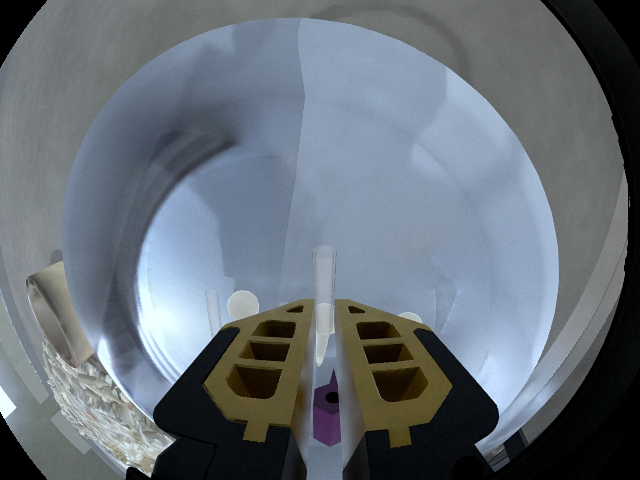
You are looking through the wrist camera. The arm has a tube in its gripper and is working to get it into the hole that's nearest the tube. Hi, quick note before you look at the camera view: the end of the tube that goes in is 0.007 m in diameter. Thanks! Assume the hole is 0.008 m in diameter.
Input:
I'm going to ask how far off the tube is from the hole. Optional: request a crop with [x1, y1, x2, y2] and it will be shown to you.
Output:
[220, 230, 440, 450]
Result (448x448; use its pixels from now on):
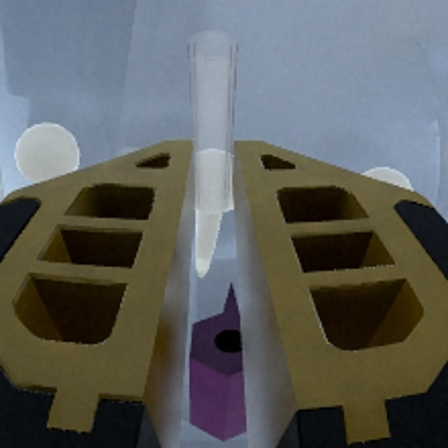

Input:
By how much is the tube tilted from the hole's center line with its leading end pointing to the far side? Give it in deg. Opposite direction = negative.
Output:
20

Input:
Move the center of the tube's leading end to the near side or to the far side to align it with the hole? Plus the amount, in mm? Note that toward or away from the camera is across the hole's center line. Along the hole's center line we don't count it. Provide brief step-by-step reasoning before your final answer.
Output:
Leading end at (211, 202), hole at (230, 341)
Gap along the axis ≈ 43.8 mm
Pushed straight in, it lands at (208, 335)
Its miss has a component of 4.4 px to the far side
Scale that way ≈ 2.98 px/mm
Offset = 4.4 / 2.98 = 1.5 mm
Answer: near side, 1.5 mm

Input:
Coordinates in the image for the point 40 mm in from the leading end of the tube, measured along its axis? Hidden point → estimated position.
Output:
(212, 50)

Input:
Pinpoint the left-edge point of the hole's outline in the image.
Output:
(214, 340)

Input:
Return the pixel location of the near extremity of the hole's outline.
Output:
(230, 353)

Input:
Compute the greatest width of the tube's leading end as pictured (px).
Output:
34 px

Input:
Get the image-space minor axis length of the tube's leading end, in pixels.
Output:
27 px

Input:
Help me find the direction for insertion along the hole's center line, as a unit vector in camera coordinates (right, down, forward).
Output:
[-0.01, 0.96, 0.28]

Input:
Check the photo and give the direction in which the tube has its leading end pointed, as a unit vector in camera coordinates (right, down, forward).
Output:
[0.01, 0.81, 0.59]

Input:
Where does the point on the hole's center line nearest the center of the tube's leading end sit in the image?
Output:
(239, 207)
